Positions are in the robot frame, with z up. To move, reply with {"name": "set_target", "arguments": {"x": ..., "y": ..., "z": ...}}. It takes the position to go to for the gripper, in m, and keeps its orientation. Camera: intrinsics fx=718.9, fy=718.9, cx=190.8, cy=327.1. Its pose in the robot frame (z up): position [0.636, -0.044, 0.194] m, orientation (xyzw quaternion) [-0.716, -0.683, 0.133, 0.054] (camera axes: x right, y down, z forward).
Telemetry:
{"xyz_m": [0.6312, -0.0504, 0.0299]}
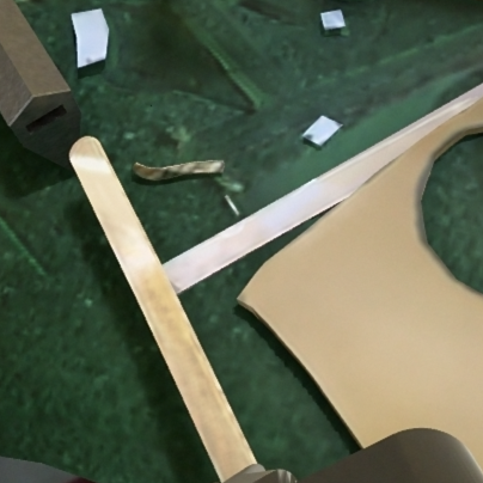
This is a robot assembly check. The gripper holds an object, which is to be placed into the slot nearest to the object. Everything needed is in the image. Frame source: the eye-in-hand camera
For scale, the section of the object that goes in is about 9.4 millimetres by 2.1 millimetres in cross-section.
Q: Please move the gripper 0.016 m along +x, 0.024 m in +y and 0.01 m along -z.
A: {"name": "set_target", "arguments": {"x": 0.6472, "y": -0.0264, "z": 0.0199}}
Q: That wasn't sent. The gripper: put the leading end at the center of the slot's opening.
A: {"name": "set_target", "arguments": {"x": 0.6243, "y": -0.0594, "z": 0.0309}}
